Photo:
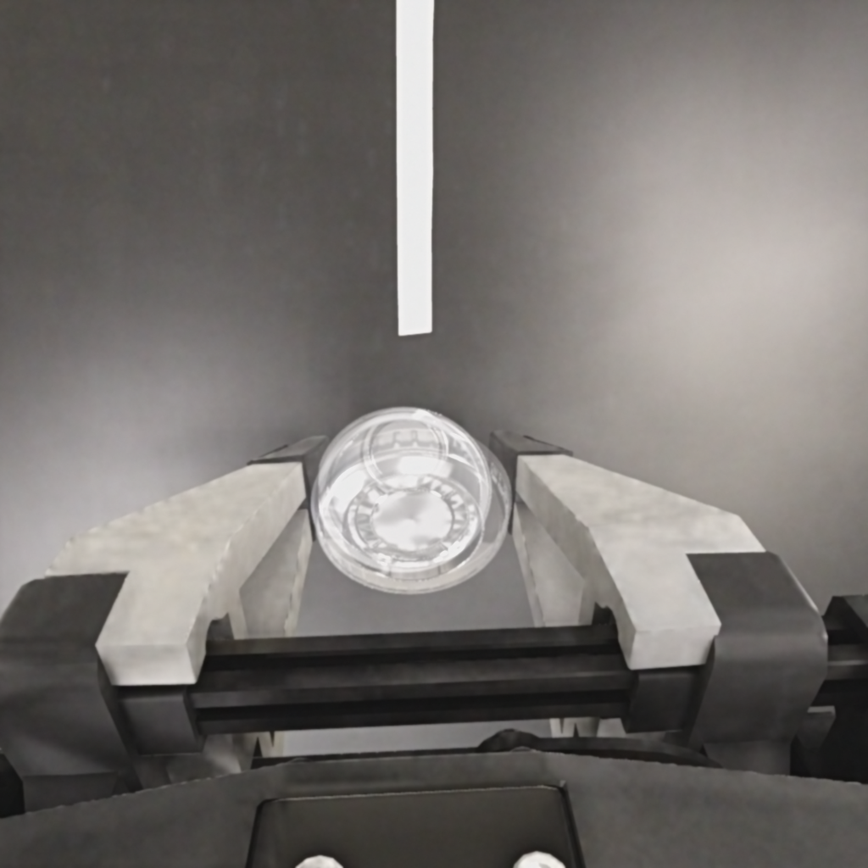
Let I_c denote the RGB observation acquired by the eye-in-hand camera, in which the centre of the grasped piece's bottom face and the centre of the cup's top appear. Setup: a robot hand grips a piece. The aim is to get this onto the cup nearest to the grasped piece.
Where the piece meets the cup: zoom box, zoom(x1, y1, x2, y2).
zoom(270, 290, 620, 640)
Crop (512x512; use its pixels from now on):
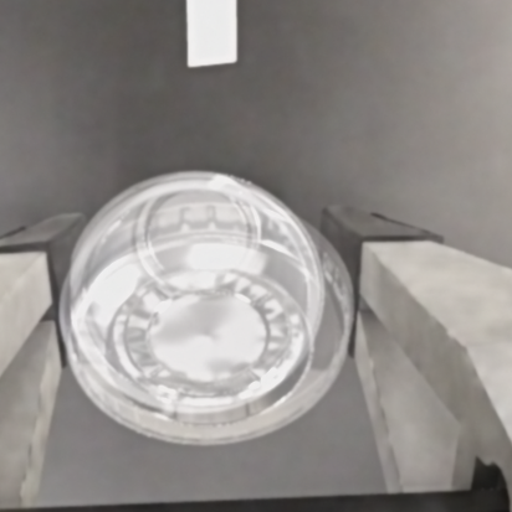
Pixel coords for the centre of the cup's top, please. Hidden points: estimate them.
(195, 299)
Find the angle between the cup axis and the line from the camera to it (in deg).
22
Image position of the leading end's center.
(207, 318)
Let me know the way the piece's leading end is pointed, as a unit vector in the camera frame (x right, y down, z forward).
[-0.05, -0.54, 0.84]
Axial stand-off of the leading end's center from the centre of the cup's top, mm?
6.9 mm
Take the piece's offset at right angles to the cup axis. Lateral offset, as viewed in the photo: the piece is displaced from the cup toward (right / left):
Right
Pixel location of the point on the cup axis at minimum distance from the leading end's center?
(194, 315)
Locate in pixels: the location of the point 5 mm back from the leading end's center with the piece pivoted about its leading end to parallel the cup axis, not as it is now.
(207, 330)
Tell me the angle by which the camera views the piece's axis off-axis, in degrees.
40
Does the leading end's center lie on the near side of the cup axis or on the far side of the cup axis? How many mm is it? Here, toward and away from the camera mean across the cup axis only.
0.4 mm to the far side
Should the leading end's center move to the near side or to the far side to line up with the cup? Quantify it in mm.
0.4 mm to the near side
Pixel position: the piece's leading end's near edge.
(212, 193)
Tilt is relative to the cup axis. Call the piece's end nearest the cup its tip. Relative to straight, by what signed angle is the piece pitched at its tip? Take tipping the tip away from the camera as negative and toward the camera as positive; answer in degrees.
+17°
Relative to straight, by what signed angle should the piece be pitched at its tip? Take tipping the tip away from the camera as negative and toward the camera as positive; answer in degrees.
-17°
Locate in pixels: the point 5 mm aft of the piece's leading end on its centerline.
(208, 338)
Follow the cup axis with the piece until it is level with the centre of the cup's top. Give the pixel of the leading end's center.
(207, 302)
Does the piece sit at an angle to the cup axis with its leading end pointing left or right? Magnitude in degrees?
1° left
